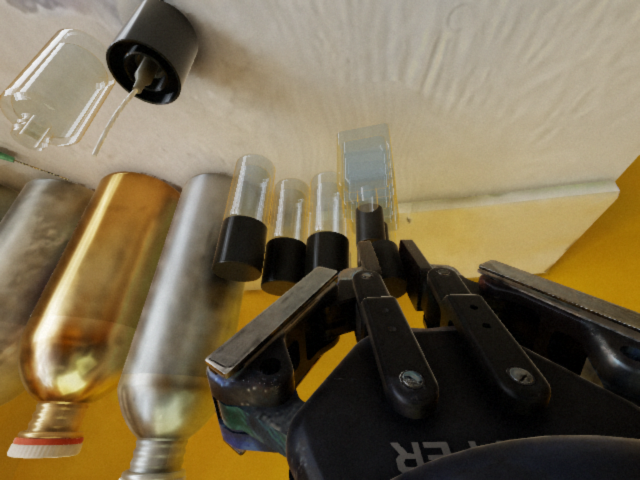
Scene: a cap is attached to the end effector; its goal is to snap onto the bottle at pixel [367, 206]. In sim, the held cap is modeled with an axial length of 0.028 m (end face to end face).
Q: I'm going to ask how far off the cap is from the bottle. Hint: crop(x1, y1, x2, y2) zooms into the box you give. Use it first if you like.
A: crop(280, 160, 450, 330)
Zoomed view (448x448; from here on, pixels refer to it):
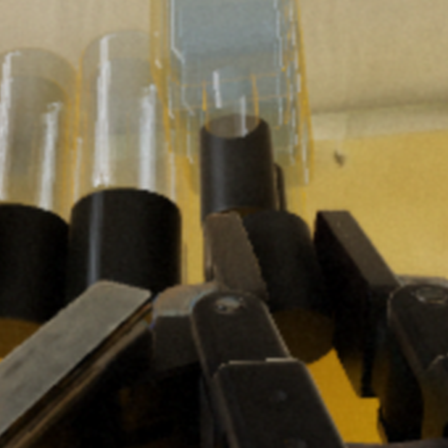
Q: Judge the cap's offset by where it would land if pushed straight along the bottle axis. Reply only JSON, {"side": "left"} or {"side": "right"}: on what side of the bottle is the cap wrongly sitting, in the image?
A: {"side": "right"}
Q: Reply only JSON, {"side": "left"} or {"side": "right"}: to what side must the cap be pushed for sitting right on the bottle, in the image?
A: {"side": "left"}
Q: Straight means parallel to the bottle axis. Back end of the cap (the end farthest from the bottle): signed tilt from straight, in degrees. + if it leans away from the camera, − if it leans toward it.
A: -16°
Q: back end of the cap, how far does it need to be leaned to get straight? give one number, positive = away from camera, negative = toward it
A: +16°
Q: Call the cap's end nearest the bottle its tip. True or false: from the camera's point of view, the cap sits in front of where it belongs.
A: False
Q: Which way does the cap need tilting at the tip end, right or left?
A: Right
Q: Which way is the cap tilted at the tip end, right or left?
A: Left
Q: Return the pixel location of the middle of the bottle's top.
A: x=231, y=122
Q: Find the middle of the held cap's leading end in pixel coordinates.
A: x=267, y=241
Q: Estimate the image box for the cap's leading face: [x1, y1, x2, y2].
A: [223, 209, 311, 271]
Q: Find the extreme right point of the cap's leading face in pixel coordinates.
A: x=311, y=236
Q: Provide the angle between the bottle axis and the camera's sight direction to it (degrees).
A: 53 degrees
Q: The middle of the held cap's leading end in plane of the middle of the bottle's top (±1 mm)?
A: no
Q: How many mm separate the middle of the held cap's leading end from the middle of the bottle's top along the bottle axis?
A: 28.4 mm
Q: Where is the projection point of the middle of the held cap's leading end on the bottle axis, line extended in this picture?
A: x=238, y=229
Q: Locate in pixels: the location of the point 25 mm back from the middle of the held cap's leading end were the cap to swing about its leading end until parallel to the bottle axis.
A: x=275, y=349
